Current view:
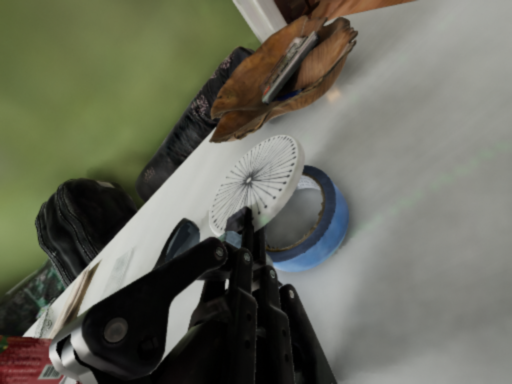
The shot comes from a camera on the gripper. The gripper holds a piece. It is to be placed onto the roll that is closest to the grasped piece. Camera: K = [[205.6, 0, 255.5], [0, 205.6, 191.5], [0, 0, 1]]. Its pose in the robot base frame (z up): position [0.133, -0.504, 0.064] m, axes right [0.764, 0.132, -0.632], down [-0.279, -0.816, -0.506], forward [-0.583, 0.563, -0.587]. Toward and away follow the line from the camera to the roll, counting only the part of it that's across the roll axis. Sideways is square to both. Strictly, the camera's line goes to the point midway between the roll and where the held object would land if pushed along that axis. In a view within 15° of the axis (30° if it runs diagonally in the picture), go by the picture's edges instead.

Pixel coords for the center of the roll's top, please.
(282, 208)
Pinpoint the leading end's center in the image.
(254, 185)
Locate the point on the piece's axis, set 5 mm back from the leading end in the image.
(250, 182)
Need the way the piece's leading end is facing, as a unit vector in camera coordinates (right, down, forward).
[0.67, 0.56, 0.49]
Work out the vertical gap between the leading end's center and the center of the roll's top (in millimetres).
27
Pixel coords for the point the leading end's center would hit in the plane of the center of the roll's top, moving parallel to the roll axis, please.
(272, 200)
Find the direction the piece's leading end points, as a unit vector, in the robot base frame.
[0.07, -0.09, -0.99]
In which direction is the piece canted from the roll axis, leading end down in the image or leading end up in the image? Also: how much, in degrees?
1° down
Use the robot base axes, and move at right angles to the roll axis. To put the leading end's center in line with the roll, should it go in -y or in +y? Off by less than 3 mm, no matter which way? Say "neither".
-y
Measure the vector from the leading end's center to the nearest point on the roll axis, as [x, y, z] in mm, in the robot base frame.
[12.2, -12.1, 0.0]
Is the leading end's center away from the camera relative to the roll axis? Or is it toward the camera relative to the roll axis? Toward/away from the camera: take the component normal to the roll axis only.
Away
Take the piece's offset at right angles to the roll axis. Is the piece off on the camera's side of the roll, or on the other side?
the other side
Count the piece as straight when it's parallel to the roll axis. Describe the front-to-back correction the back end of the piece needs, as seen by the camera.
Leaning toward the camera
